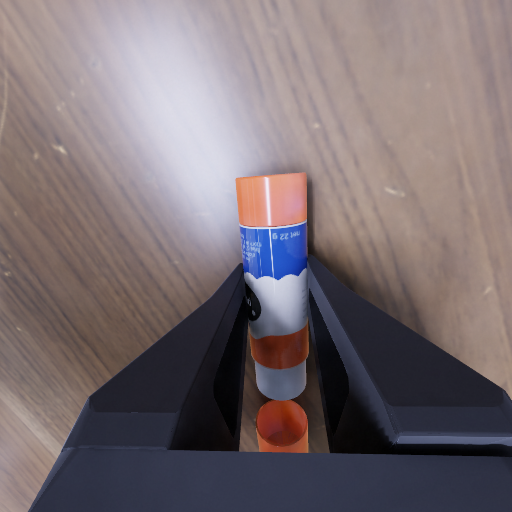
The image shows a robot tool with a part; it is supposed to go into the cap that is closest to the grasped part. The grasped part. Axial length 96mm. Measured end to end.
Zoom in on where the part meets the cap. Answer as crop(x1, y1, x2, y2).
crop(160, 212, 460, 512)
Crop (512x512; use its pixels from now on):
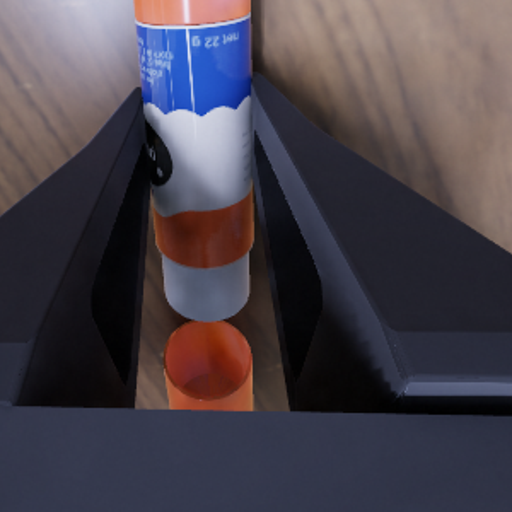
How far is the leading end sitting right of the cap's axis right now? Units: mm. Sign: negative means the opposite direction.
1.7
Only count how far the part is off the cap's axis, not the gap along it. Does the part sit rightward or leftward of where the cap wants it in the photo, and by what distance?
Rightward, 1.7 mm
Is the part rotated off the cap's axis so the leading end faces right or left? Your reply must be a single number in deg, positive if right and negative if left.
-1
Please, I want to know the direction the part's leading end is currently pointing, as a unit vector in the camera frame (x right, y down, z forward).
[0.07, 0.95, 0.30]
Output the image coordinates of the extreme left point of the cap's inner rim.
(165, 357)
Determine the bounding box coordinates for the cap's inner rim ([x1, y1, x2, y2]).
[165, 320, 248, 396]
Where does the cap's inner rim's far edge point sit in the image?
(204, 320)
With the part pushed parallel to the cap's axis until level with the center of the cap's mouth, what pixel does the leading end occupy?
(212, 355)
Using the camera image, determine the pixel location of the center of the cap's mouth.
(206, 355)
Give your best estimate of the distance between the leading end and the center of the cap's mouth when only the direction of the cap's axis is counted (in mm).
26.7
